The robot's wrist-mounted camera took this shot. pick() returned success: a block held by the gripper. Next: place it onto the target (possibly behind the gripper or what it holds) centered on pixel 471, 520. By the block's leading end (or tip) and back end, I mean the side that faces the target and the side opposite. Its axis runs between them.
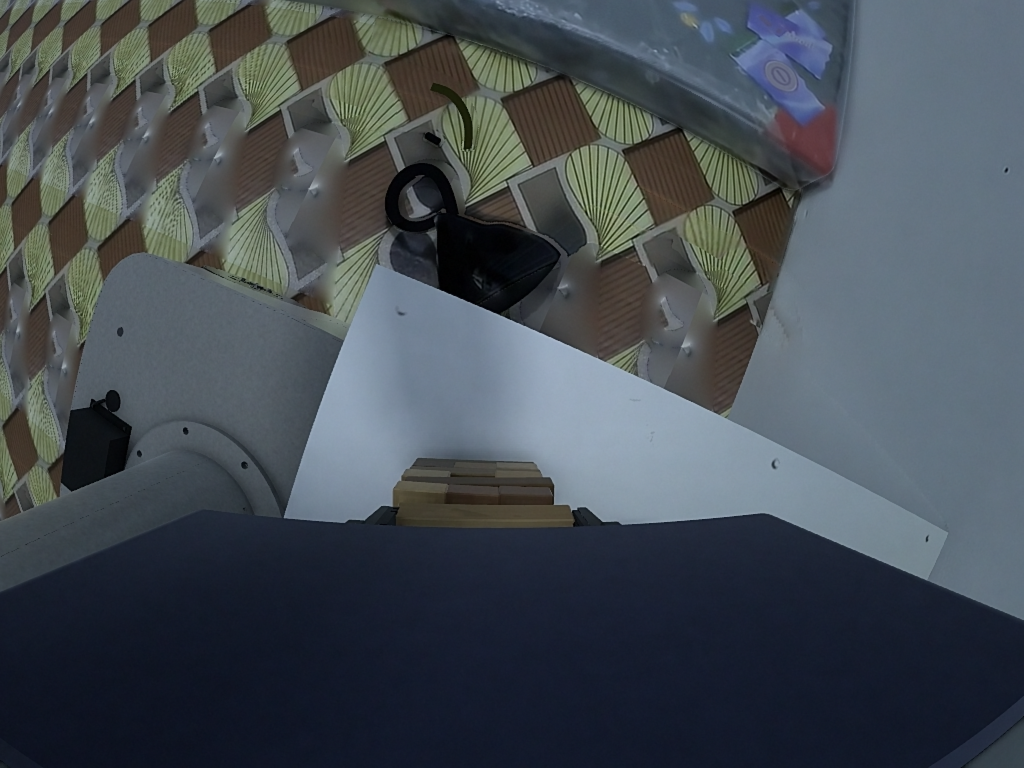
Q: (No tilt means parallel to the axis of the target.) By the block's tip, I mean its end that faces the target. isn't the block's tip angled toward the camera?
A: yes
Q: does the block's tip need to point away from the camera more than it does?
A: yes
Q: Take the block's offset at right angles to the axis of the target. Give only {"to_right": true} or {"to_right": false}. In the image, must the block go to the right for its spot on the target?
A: {"to_right": false}
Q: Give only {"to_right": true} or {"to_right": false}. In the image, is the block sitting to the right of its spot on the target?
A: {"to_right": true}
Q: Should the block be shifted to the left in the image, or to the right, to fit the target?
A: It should be shifted to the left.
